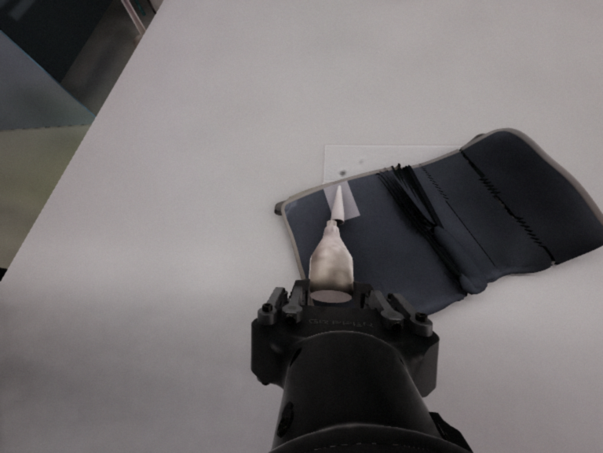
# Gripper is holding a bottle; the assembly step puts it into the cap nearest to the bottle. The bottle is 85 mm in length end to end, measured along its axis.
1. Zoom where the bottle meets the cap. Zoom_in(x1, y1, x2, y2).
zoom_in(280, 180, 380, 280)
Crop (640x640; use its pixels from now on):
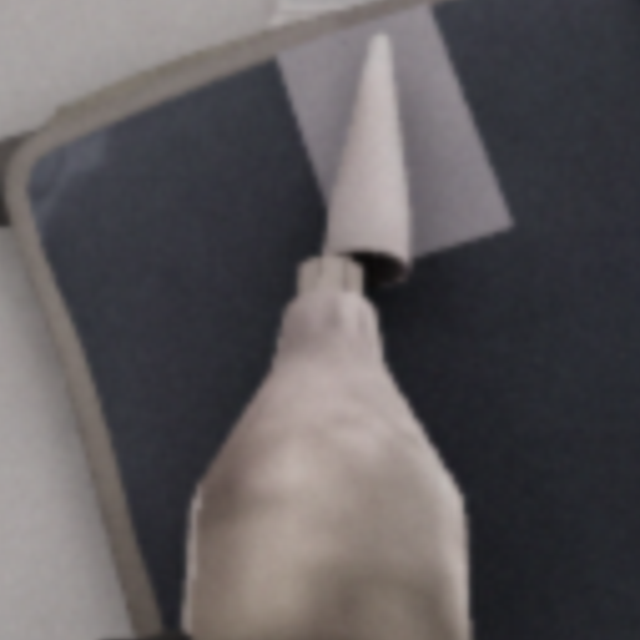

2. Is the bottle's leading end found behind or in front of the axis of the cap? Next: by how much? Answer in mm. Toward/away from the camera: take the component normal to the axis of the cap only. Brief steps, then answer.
Leading end at (330, 273), cap at (366, 269)
Gap along the axis ≈ 2.6 mm
Pushed straight in, it lands at (331, 260)
Its miss has a component of 6.0 px toward the viewer
Scale that way ≈ 2.54 px/mm
Offset = 6.0 / 2.54 = 2.4 mm
Answer: In front, 2.4 mm

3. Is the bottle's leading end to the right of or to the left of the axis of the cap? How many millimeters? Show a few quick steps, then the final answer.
Leading end at (330, 273), cap at (366, 269)
Gap along the axis ≈ 2.6 mm
Pushed straight in, it lands at (331, 260)
Its miss has a component of 34.7 px to the left
Scale that way ≈ 5.59 px/mm
Offset = 34.7 / 5.59 = 6.2 mm
Answer: Left, 6.2 mm

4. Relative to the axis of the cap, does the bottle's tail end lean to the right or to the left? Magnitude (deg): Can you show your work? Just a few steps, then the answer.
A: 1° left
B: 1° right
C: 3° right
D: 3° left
Leading end at (330, 273)
50 mm back along its center line: (326, 529)
If it were straight, that would be at (311, 543)
The difference has a component of 14.6 px to the right
At about 6.21 px/mm, that's 14.6 / 6.21 = 2.4 mm
Its tail end leans asin(2.4 / 50) = 3° that way, so its leading end points to the left
Answer: C

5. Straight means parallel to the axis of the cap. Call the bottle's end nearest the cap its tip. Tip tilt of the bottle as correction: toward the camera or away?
As correction, the tip should be tilted 8° toward the camera.

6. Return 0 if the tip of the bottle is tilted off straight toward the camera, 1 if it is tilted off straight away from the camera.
1
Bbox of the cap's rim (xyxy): [329, 251, 403, 285]
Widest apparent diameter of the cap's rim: 74 px
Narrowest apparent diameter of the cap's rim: 34 px
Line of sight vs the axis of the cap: 63°
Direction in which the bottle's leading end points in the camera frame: [0.09, -0.83, 0.55]
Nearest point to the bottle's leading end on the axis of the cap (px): (365, 281)
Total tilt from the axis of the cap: 9°
